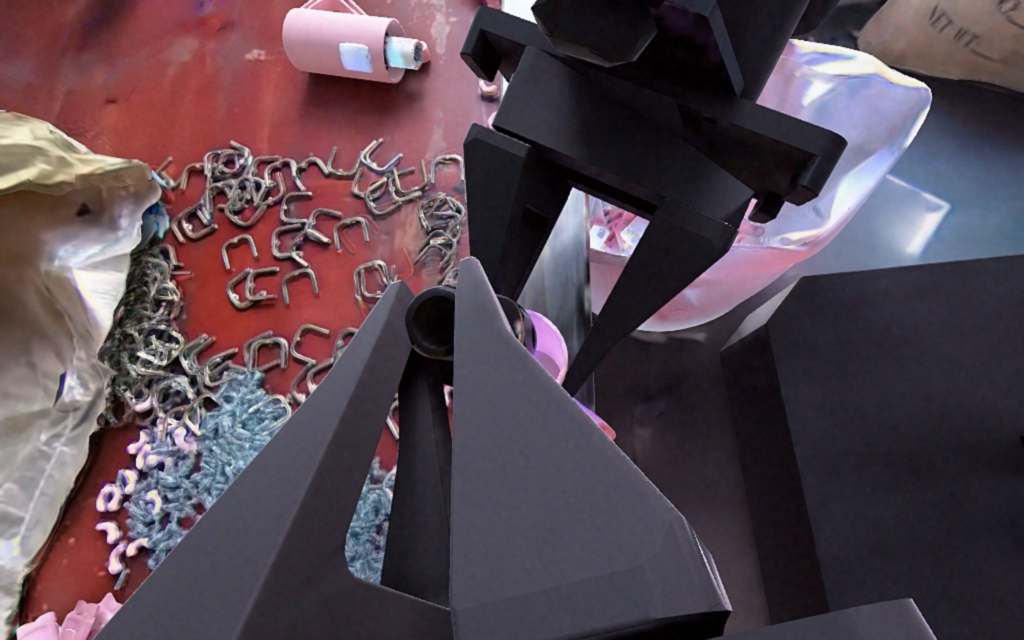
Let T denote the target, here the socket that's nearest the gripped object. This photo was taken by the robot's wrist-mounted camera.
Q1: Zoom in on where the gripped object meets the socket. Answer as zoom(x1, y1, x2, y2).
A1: zoom(380, 170, 640, 430)
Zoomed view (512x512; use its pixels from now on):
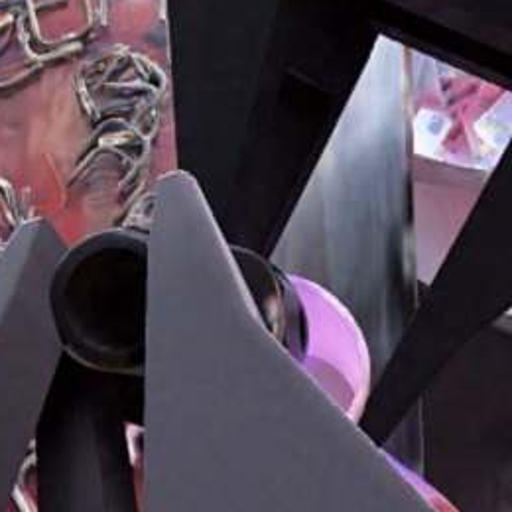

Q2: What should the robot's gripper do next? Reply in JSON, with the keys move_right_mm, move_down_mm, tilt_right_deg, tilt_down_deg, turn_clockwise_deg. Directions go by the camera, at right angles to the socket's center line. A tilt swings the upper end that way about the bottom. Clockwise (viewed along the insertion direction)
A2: {"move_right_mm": 7.0, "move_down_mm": 4.3, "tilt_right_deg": 4, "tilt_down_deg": -8, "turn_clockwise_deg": 0}

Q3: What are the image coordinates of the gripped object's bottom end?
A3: (221, 337)

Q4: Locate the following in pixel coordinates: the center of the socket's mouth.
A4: (269, 368)

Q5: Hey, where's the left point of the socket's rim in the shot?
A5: (181, 370)

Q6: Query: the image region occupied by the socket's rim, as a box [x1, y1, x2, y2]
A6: [181, 283, 359, 458]

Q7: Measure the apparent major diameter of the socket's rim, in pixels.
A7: 178

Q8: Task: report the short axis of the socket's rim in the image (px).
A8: 171

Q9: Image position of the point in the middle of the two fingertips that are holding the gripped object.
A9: (124, 233)

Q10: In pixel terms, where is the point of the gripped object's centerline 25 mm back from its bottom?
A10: (181, 323)

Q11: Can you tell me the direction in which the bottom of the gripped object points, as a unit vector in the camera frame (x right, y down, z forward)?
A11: [0.17, 0.12, 0.98]

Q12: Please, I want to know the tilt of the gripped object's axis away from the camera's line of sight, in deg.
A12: 13

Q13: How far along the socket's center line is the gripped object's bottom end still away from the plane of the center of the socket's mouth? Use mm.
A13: Can't tell exactly when looking along the axis: probably 0 to 15 mm. A look from the side would settle it.

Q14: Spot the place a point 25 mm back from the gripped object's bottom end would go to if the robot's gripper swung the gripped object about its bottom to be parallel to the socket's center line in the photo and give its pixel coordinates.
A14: (193, 295)

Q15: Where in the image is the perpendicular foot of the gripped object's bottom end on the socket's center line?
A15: (267, 363)
